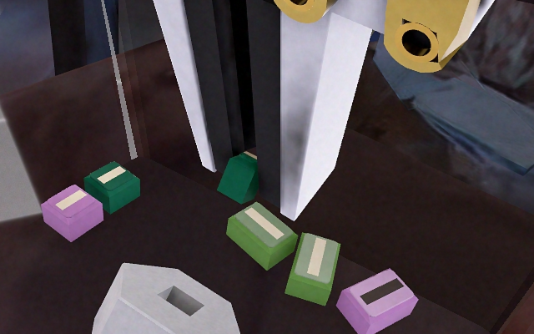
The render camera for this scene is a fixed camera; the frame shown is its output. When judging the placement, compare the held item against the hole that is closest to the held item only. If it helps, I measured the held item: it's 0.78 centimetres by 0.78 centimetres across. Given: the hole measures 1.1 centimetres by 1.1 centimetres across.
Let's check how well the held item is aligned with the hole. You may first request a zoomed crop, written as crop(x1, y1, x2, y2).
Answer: crop(90, 74, 350, 334)
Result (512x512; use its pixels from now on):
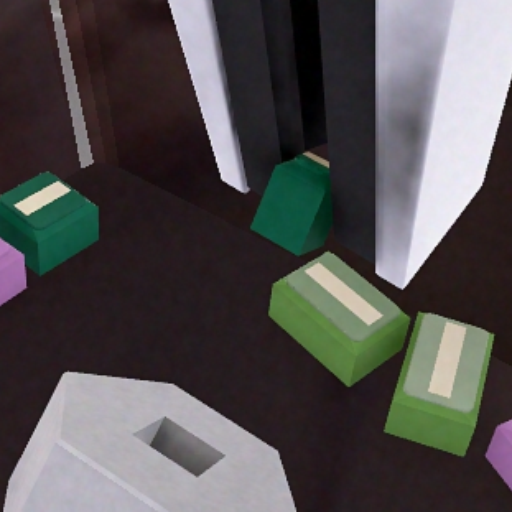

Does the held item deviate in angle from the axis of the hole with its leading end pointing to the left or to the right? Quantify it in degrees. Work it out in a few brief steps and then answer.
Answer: Leading end at (287, 237)
10 mm back along its center line: (314, 172)
If it were straight, that would be at (321, 173)
The difference has a component of 6.2 px to the left
At about 7.44 px/mm, that's 6.2 / 7.44 = 0.8 mm
Its back end leans asin(0.8 / 10) = 5° that way, so its leading end points to the right
Final answer: right, 5°

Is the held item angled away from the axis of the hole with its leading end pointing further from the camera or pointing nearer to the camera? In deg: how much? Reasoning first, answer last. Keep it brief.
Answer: If it were straight, the held item would be seen about 79° from end-on
It's seen about 70° from end-on
Its back end leans 79 - 70 = 9° nearer to the camera, so its leading end points further from the camera
Final answer: further, 9°

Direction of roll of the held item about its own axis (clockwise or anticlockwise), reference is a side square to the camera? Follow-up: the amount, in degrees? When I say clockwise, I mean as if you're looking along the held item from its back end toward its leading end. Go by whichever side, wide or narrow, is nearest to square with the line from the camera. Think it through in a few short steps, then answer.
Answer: Across its leading end, its midline runs from (263, 224) to (310, 250)
Square to the camera, that would run from (260, 226) to (313, 248)
So it's rolled about 20° clockwise
Final answer: clockwise, 20°

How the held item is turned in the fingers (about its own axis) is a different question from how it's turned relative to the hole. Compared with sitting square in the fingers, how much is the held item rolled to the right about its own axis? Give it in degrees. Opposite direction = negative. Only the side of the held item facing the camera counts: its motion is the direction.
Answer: 3

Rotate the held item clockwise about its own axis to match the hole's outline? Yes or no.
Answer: no
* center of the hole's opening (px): (180, 445)
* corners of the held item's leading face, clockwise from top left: (250, 228), (276, 219), (322, 246), (298, 256)
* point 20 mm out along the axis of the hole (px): (244, 324)
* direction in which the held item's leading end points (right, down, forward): [-0.38, 0.89, 0.27]
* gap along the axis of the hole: 34.1 mm
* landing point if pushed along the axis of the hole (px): (175, 448)
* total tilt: 10°
